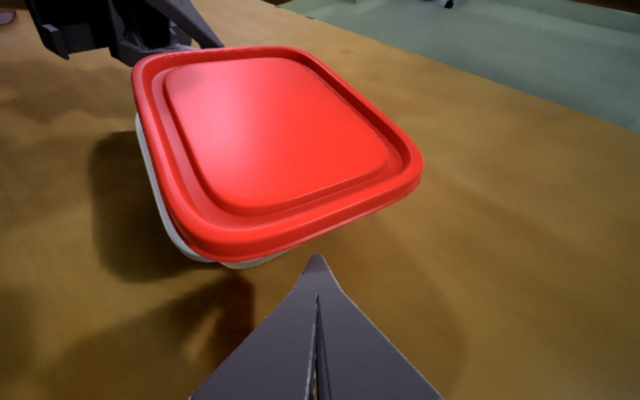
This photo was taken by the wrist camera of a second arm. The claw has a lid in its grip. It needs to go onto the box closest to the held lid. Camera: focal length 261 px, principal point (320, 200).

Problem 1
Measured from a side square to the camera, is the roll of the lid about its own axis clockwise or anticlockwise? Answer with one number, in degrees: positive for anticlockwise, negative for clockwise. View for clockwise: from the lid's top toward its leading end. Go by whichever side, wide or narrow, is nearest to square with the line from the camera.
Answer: 23.3

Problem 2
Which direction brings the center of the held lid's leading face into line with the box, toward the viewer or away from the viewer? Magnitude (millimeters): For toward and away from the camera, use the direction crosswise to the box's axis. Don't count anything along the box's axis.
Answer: 14 mm away

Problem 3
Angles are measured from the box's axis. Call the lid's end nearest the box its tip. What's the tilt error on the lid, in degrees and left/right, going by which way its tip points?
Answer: 7.5° left

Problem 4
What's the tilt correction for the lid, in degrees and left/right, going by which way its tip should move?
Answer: 7.5° right

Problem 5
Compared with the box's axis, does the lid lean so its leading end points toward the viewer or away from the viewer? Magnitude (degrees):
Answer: 0.3° toward

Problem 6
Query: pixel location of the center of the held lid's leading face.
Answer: (269, 119)

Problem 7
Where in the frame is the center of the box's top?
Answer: (246, 133)

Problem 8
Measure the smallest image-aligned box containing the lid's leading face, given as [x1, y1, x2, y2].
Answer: [133, 56, 420, 261]

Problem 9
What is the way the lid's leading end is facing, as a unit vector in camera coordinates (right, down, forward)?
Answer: [-0.14, 0.64, 0.75]

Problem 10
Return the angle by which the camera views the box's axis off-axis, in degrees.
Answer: 53.7

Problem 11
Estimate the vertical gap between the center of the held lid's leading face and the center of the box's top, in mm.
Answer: 17

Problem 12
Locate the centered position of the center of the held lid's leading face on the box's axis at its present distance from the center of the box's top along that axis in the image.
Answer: (239, 109)

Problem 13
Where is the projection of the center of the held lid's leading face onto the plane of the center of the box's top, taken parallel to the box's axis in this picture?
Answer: (272, 143)
